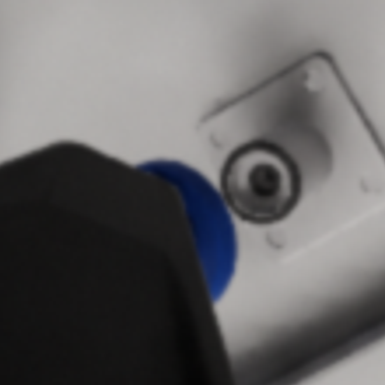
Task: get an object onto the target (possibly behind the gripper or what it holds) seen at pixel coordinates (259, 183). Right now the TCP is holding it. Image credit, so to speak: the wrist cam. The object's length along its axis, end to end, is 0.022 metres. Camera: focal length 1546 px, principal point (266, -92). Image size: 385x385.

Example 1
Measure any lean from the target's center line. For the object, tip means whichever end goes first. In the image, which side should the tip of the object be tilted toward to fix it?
Left
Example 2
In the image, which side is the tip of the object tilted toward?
Right
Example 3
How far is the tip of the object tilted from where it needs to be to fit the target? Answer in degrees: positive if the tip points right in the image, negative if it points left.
+15°
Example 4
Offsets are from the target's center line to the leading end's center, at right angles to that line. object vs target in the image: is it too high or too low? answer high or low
low
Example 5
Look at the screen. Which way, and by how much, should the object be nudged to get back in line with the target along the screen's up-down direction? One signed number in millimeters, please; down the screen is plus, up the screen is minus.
-3 mm
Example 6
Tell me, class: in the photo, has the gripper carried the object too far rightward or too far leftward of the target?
It has carried it too far leftward.
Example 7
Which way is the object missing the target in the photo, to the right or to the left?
It's missing it to the left.
